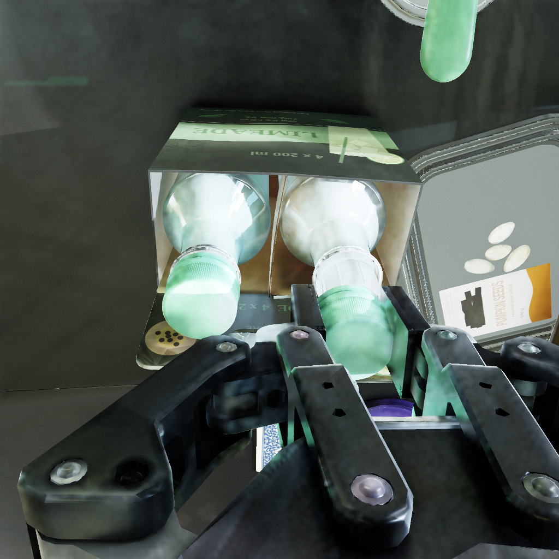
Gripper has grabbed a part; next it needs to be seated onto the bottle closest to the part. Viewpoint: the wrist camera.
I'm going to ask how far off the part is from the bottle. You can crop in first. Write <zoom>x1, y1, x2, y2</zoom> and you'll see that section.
<zoom>280, 240, 430, 390</zoom>
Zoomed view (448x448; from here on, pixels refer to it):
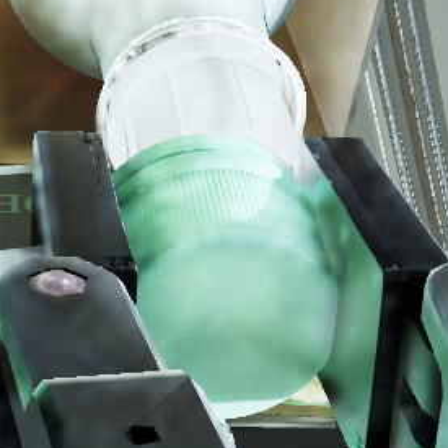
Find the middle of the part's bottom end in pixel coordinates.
(196, 226)
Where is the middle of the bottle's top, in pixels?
(222, 200)
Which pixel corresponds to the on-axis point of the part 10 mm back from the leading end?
(210, 279)
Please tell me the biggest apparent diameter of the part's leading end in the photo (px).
221 px
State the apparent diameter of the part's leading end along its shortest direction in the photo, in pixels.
179 px
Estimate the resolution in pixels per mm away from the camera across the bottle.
7.1
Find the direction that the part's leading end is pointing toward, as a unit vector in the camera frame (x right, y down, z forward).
[-0.03, -0.50, 0.86]
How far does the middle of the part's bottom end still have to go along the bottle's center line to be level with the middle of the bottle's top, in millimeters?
3 mm
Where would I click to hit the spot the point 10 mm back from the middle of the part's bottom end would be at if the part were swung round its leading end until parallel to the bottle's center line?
(209, 282)
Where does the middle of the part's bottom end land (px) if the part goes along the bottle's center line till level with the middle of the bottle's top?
(193, 209)
